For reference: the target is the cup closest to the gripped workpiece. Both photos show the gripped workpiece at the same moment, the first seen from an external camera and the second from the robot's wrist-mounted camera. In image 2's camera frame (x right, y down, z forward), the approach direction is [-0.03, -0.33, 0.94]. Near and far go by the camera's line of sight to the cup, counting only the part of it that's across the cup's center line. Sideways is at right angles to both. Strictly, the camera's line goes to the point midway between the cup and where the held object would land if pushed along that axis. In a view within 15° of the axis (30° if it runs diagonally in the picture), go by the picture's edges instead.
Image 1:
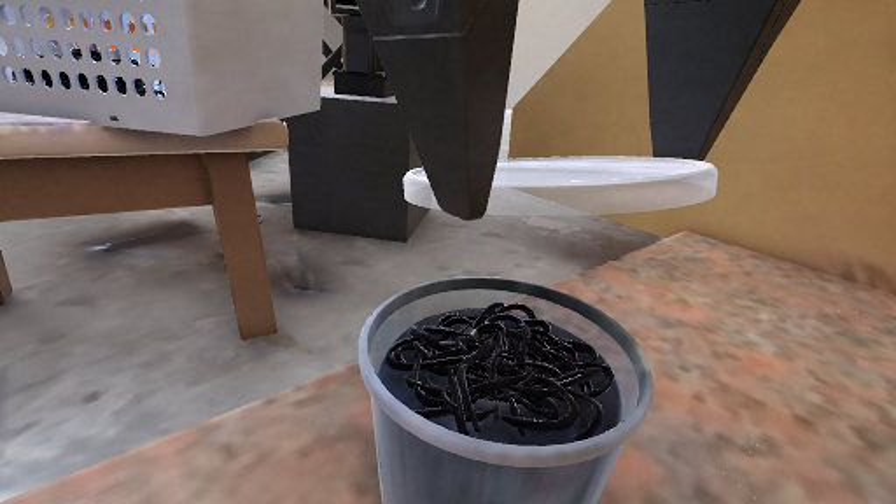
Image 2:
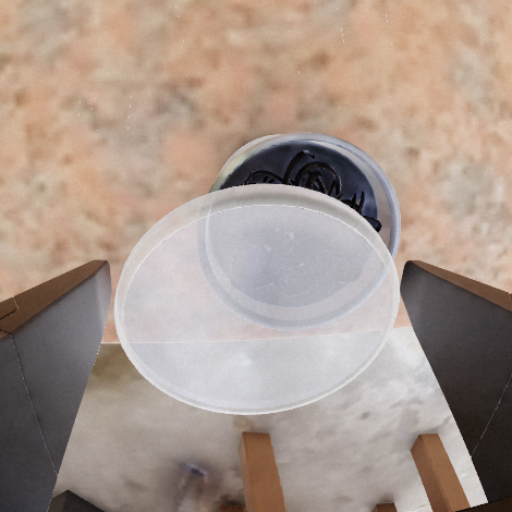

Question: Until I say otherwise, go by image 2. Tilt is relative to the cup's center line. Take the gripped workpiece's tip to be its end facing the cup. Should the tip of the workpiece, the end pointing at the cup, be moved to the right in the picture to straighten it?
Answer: No

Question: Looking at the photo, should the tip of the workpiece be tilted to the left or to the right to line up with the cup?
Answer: To the left.
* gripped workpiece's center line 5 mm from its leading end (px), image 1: (549, 171)
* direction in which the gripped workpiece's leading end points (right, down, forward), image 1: [0.04, 0.97, 0.26]
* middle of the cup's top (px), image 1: (503, 339)
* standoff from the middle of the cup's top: 0.038 m
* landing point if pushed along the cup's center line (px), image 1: (530, 305)
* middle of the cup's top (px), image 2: (304, 240)
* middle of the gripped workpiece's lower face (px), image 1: (549, 189)
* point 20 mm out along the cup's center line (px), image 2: (316, 261)
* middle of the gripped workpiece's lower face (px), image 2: (258, 315)
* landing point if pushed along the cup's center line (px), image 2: (247, 263)
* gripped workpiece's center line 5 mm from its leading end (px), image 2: (260, 326)

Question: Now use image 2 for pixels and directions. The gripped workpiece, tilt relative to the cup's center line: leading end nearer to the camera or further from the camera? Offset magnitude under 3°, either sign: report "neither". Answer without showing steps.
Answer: nearer

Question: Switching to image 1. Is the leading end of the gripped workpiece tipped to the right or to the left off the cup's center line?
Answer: right

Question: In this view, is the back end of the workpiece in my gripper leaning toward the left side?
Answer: Yes
